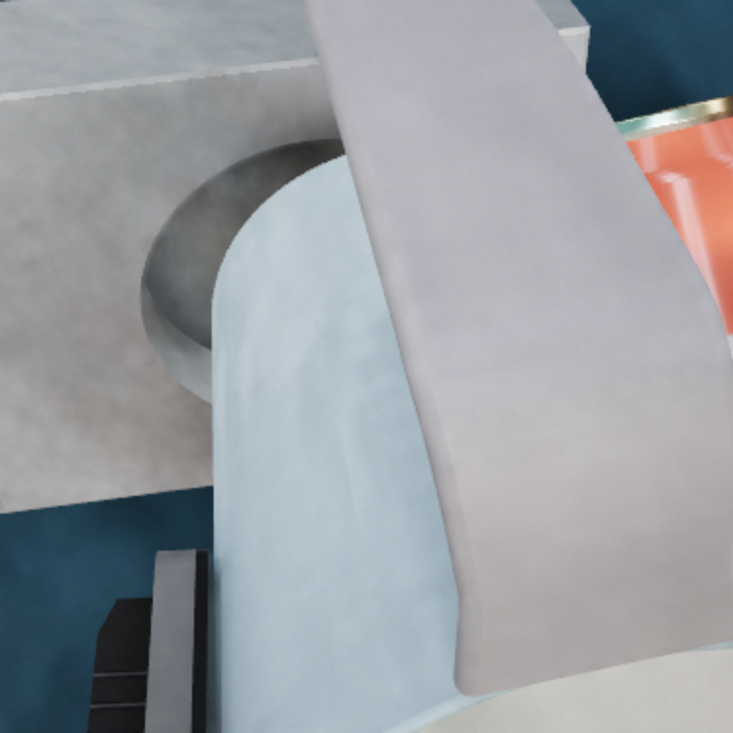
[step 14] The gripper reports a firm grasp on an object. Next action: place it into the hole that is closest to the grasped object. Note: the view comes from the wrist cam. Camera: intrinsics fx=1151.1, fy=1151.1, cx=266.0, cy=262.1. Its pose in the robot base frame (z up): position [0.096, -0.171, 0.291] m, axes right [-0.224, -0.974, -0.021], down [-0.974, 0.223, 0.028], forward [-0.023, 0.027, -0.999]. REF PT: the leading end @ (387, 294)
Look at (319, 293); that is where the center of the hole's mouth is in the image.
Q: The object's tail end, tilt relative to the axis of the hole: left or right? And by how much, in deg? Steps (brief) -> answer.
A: Leading end at (387, 294)
50 mm back along its center line: (463, 503)
If it were straight, that would be at (457, 509)
The difference has a component of 7.3 px right
At about 7.09 px/mm, that's 7.3 / 7.09 = 1.0 mm
Its tail end leans asin(1.0 / 50) = 1° that way, so its leading end points left
=> right, 1°

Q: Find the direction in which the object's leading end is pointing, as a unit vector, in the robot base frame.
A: [0.57, 0.02, -0.82]

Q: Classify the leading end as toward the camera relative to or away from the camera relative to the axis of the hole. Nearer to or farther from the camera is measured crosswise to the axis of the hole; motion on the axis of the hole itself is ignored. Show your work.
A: Leading end at (387, 294), hole at (319, 293)
Gap along the axis ≈ 9.8 mm
Pushed straight in, it lands at (377, 261)
Its miss has a component of 15.3 px toward the camera
Scale that way ≈ 4.24 px/mm
Offset = 15.3 / 4.24 = 3.6 mm
=> toward

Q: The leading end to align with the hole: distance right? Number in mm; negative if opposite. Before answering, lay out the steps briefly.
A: Leading end at (387, 294), hole at (319, 293)
Gap along the axis ≈ 9.8 mm
Pushed straight in, it lands at (377, 261)
Its miss has a component of 64.7 px right
Scale that way ≈ 5.42 px/mm
Offset = 64.7 / 5.42 = 11.9 mm
=> -11.9

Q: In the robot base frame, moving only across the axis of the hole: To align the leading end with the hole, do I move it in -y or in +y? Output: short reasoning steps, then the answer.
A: Move right ≈ -11.9 mm, along [0.05, -1.00, 0.04]
Move away from the camera ≈ 3.6 mm, along [-0.81, -0.06, -0.58]
y: -11.9 × -1.0 + 3.6 × -0.06 = 11.7 mm
=> +y

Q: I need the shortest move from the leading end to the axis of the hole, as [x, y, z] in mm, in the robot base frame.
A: [-3.5, 11.7, -2.5]

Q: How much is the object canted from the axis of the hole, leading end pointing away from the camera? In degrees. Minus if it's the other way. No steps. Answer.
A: 1
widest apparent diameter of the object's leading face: 353 px
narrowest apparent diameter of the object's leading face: 275 px
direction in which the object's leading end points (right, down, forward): [-0.13, -0.57, 0.81]
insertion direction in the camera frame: [-0.11, -0.59, 0.80]
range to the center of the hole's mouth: 21.4 cm
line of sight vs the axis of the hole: 39°
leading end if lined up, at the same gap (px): (327, 327)
